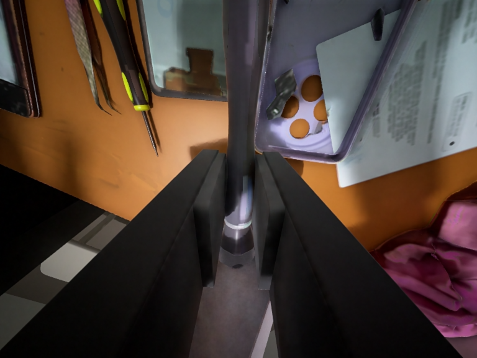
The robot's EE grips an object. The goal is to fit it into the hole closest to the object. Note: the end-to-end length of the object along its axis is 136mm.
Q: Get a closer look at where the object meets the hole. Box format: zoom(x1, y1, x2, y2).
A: zoom(80, 80, 310, 310)
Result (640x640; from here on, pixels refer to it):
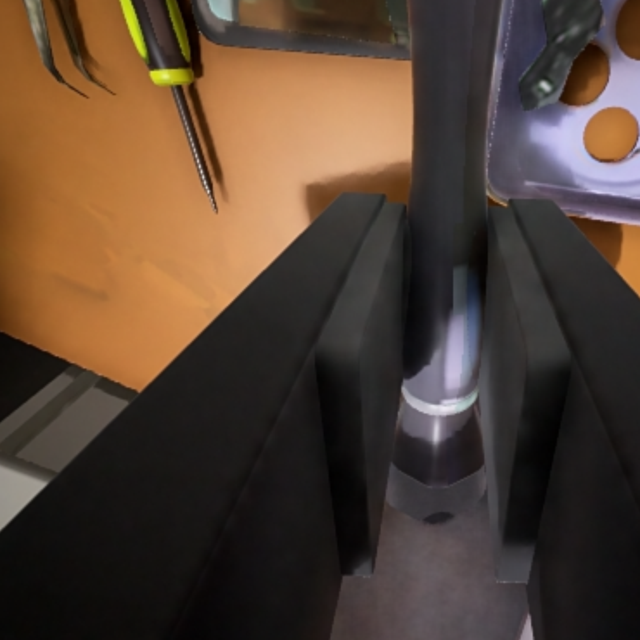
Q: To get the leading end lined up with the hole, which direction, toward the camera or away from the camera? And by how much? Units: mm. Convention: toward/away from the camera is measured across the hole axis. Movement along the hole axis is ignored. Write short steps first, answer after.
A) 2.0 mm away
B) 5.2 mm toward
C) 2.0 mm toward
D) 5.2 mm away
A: Leading end at (437, 450), hole at (434, 472)
Gap along the axis ≈ 3.1 mm
Pushed straight in, it lands at (438, 462)
Its miss has a component of 9.1 px away from the camera
Scale that way ≈ 4.55 px/mm
Offset = 9.1 / 4.55 = 2.0 mm
Answer: C
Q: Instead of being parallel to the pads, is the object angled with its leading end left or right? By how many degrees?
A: 0°
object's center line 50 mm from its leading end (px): (448, 181)
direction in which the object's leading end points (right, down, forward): [-0.03, 0.90, 0.44]
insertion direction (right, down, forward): [0.05, 0.89, 0.44]
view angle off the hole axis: 39°
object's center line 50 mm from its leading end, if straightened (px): (416, 181)
